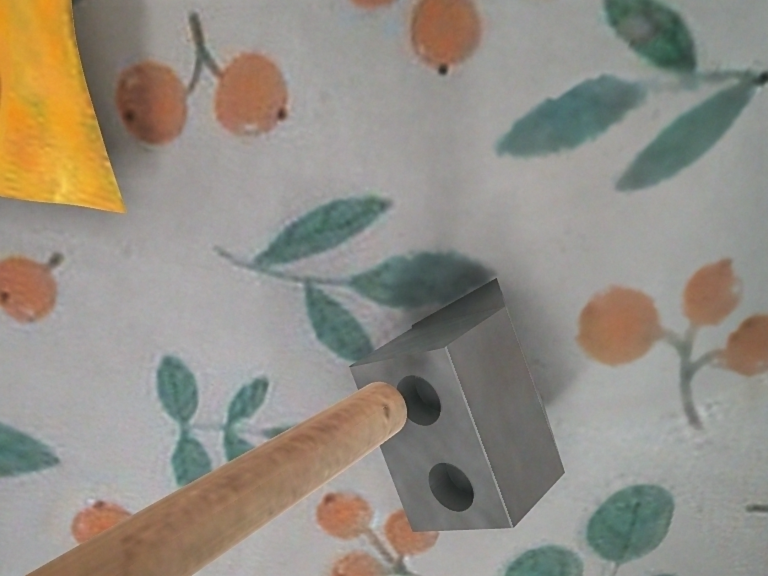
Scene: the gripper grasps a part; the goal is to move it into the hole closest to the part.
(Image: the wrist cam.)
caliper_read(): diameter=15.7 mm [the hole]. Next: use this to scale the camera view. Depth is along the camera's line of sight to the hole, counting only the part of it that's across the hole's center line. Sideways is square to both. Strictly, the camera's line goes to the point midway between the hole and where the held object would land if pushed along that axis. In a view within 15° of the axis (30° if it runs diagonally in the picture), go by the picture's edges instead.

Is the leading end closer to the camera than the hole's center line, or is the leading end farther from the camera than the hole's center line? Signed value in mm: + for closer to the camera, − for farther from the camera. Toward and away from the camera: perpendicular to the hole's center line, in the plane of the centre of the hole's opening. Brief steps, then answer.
Leading end at [383, 407], hole at [418, 400]
Gap along the axis ≈ 17.8 mm
Pushed straight in, it lands at [419, 382]
Its miss has a component of 11.5 px closer to the camera
Scale that way ≈ 2.57 px/mm
Offset = 11.5 / 2.57 = 4.5 mm
=> 4.5

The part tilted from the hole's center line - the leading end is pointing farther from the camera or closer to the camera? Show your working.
Leading end at [383, 407]
50 mm back along its center line: [283, 472]
If it were straight, that would be at [258, 495]
The difference has a component of 30.1 px closer to the camera
At about 2.72 px/mm, that's 30.1 / 2.72 = 11.1 mm
Its rear end leans asin(11.1 / 50) = 13° that way, so its leading end points farther from the camera
=> farther
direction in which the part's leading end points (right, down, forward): [0.44, -0.17, 0.88]
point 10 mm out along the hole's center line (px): [398, 414]
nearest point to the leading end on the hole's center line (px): [382, 426]
